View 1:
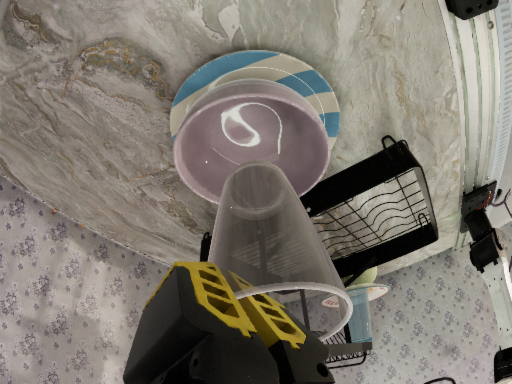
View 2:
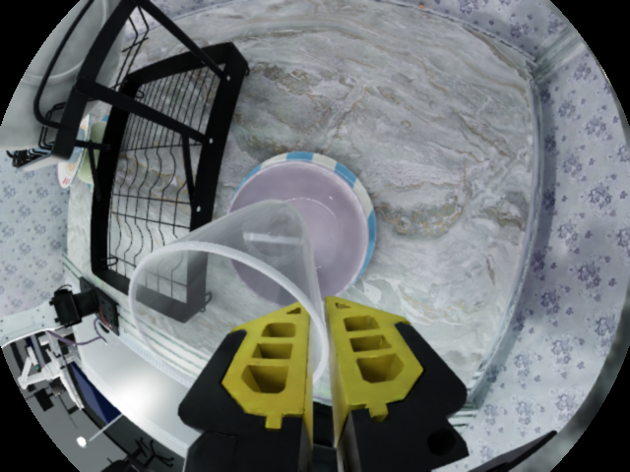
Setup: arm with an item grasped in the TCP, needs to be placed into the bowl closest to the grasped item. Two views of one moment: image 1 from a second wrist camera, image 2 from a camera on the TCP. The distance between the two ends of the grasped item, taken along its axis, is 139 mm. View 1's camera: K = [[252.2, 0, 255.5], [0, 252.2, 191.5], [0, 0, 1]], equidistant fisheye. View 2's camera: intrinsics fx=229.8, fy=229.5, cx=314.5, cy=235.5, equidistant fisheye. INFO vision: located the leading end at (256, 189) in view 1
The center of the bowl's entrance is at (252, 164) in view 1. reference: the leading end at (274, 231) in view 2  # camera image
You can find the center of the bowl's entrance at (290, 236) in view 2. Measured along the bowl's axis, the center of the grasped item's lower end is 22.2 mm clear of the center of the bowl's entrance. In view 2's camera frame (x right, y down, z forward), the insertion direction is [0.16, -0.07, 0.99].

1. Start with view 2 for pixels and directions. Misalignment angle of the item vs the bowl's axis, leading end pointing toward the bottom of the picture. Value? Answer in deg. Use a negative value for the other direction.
-17

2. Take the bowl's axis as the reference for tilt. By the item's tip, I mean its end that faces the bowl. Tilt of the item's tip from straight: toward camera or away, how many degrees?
Away, 5°

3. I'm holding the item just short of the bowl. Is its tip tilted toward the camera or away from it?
Away from the camera.
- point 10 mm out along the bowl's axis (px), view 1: (252, 171)
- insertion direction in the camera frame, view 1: [-0.03, -0.78, 0.63]
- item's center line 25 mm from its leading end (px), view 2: (268, 241)
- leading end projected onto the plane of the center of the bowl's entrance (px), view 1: (255, 171)
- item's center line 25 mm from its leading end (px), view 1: (258, 204)
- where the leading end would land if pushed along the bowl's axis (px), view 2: (281, 230)

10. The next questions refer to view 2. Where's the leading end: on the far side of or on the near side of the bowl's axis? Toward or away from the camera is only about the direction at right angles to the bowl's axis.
far side

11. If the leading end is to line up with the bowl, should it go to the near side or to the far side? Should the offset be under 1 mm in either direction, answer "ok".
near side
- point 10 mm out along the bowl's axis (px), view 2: (287, 237)
